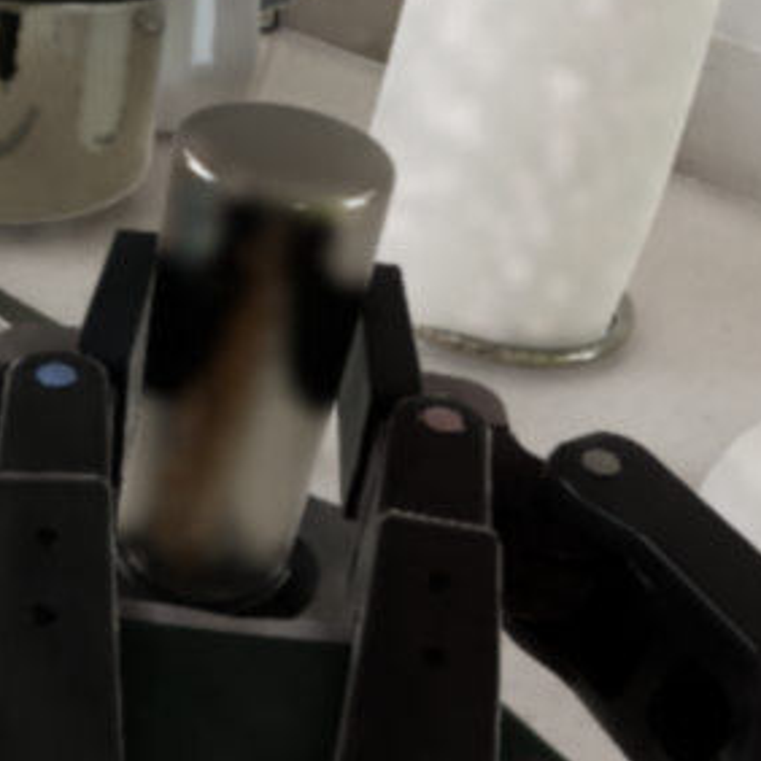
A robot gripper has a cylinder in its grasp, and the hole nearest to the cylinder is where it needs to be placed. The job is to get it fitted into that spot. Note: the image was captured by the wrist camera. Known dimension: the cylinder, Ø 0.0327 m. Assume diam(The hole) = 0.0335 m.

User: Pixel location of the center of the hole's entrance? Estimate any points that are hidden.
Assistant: x=230, y=564
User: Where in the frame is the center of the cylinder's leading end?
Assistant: x=201, y=545
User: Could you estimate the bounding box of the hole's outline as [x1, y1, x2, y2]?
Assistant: [138, 505, 319, 631]
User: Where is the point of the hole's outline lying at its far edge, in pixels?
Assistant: x=241, y=507
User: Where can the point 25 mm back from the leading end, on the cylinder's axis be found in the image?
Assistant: x=223, y=448
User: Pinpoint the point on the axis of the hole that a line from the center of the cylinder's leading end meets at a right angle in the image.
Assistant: x=233, y=551
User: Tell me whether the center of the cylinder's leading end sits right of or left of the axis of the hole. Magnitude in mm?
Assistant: 6 mm left
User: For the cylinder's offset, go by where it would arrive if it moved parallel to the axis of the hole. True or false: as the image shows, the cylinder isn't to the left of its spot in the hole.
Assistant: False
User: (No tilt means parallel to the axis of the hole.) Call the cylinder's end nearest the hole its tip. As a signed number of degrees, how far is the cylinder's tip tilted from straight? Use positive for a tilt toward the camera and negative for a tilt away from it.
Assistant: -5°
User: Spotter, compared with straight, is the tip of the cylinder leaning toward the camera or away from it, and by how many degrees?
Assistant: Away from the camera, 5°
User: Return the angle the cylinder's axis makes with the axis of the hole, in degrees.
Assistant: 5
